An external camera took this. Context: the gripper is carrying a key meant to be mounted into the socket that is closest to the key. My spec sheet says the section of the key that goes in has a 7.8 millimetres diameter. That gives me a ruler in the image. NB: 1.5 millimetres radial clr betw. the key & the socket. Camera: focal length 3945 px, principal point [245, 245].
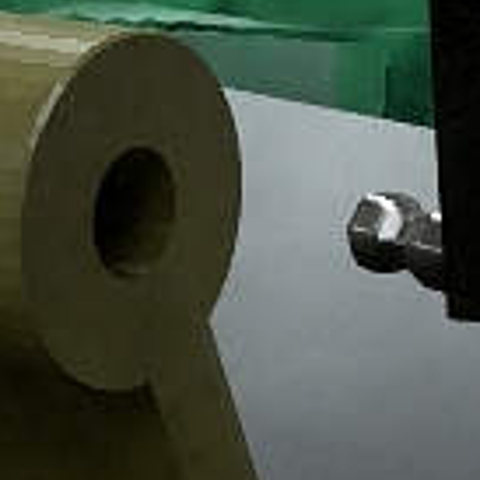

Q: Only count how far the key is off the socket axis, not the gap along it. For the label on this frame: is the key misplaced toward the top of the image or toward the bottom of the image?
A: Top
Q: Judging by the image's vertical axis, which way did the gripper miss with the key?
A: Up
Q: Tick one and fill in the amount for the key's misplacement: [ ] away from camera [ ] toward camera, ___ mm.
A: Toward camera, 2.9 mm
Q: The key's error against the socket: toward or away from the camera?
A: Toward
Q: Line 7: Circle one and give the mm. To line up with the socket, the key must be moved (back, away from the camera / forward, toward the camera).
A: Back, away from the camera, 2.9 mm
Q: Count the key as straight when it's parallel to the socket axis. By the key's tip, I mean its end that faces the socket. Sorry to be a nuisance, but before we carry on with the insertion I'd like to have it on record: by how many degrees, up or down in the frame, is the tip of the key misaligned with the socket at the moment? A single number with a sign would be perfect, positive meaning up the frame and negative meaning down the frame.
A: +6°
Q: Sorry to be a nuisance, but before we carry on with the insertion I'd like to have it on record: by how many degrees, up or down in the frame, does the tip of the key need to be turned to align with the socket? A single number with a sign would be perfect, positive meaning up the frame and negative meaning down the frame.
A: -6°
